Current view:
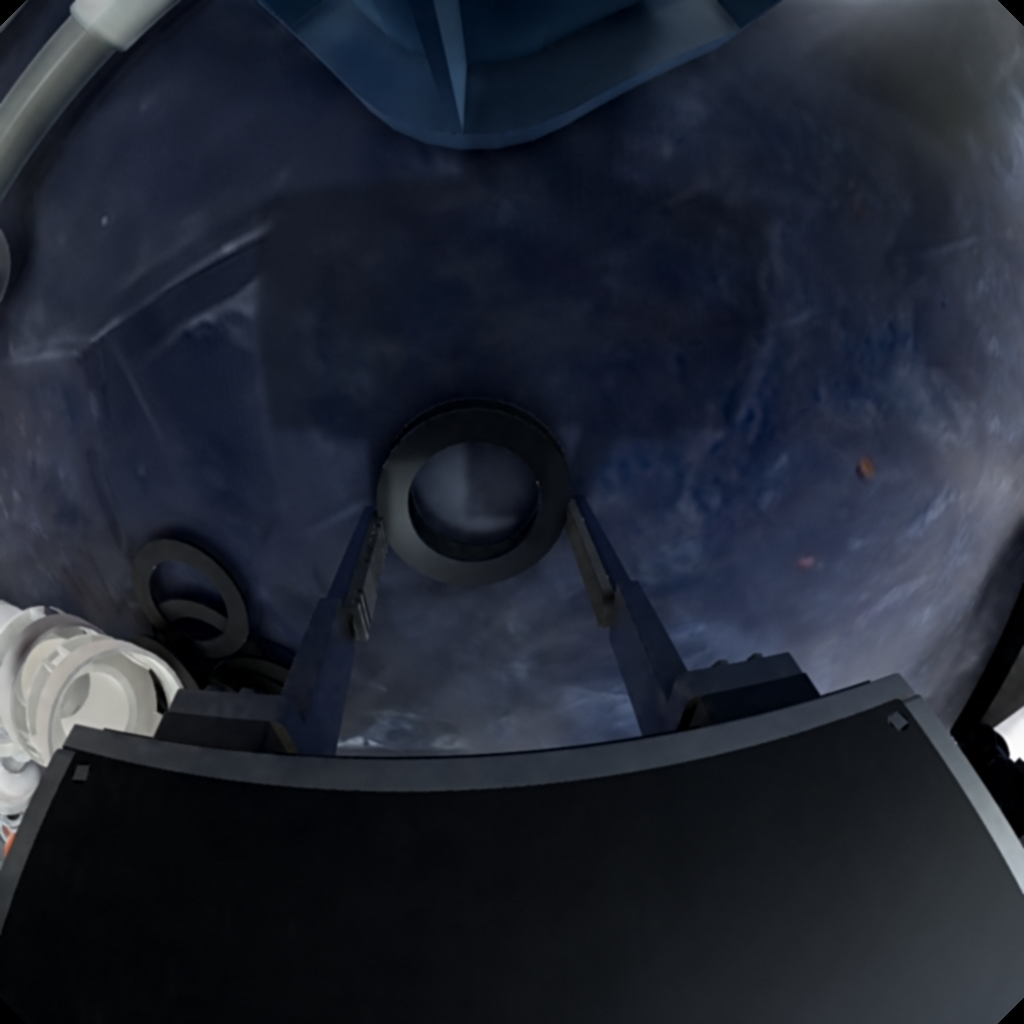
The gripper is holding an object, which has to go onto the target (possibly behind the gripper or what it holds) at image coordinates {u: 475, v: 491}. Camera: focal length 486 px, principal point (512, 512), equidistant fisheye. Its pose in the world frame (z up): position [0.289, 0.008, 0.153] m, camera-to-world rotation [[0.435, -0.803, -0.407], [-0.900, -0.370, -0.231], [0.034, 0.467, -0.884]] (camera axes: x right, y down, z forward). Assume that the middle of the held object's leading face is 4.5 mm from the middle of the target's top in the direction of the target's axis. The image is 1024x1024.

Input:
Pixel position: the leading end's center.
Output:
(474, 502)
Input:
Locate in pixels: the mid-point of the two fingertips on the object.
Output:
(475, 517)
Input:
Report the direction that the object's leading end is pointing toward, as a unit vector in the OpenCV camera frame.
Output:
[-0.13, -0.45, 0.88]
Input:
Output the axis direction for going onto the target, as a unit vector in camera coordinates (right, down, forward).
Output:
[-0.03, -0.47, 0.88]
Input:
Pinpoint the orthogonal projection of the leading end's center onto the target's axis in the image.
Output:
(475, 497)
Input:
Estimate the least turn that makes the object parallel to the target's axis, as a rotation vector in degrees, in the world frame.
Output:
[-5, -3, 0]
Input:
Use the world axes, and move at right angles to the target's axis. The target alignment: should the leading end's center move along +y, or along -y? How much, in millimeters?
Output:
0.4 mm +y
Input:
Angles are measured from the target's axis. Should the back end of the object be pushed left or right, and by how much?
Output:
Left, 5°
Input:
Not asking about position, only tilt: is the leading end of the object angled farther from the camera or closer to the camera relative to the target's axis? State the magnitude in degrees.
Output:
1 degree farther
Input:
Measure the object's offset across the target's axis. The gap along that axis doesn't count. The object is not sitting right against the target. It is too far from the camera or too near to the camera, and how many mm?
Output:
Too far from the camera, by 1.9 mm.
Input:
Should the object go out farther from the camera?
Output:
No
